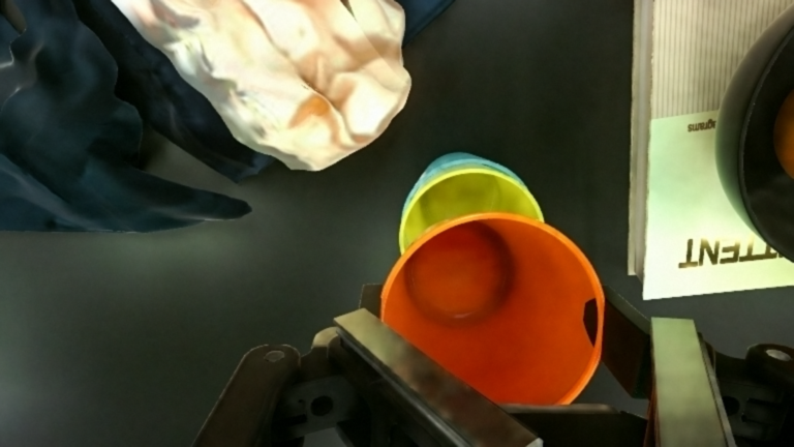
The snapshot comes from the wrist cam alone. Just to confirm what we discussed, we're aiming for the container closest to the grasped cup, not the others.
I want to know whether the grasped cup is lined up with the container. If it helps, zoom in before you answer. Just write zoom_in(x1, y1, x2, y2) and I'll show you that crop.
zoom_in(220, 47, 620, 447)
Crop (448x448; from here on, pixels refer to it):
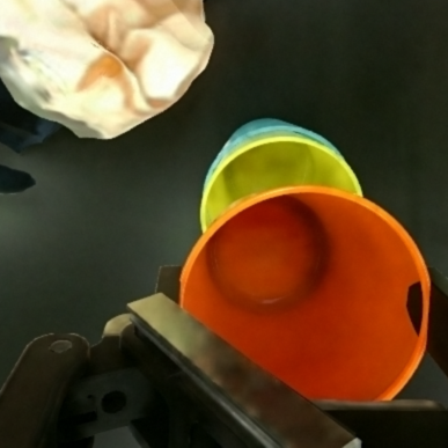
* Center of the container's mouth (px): (281, 216)
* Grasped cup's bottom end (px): (266, 251)
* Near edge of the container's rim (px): (264, 143)
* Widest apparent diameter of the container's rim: 155 px
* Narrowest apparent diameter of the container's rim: 142 px
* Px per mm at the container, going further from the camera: 1.9
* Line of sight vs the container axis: 22°
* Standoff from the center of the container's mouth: 1.06 cm
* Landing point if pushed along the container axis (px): (264, 242)
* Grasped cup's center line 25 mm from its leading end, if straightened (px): (270, 276)
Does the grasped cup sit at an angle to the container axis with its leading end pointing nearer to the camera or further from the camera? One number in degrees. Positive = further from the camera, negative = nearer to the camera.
11
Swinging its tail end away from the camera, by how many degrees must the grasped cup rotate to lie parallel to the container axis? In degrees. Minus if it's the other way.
11
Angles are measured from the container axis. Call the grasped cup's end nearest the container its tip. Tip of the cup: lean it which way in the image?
Right
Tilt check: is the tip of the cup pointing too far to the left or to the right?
left
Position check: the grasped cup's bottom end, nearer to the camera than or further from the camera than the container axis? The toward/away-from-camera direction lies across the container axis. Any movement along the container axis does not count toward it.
Further
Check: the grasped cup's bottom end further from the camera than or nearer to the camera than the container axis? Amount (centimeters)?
Further, 1.11 cm
